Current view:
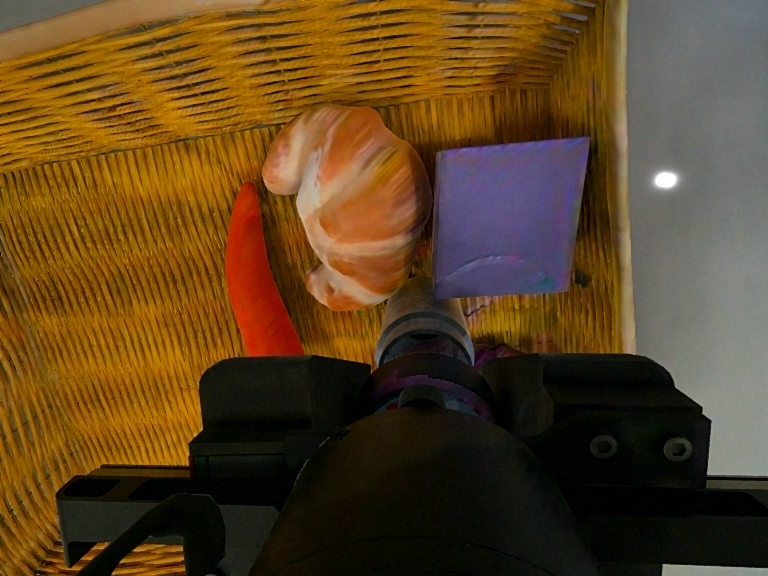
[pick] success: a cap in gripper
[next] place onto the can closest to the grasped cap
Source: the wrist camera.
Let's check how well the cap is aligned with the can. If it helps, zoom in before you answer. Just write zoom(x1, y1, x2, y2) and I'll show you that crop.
zoom(280, 290, 530, 540)
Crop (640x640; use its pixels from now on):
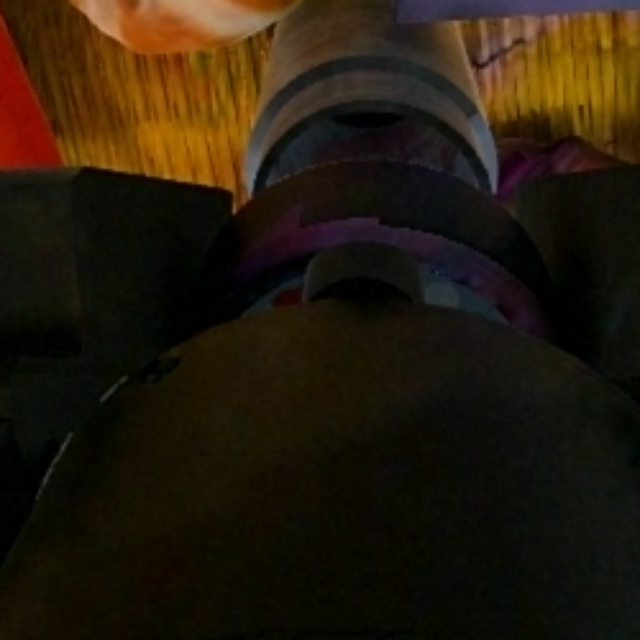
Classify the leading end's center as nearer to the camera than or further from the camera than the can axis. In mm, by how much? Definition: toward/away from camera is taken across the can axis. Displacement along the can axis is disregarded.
Further, 0.5 mm
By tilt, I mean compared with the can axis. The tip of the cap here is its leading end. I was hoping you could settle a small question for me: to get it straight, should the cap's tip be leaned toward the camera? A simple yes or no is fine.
No
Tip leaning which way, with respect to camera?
Toward the camera.
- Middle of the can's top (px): [371, 212]
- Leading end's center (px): [372, 314]
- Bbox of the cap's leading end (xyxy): [197, 157, 553, 454]
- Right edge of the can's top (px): [496, 210]
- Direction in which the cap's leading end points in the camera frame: [0.09, -0.34, 0.94]
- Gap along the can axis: 28.5 mm
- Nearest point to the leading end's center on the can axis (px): [374, 311]
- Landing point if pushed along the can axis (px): [369, 214]
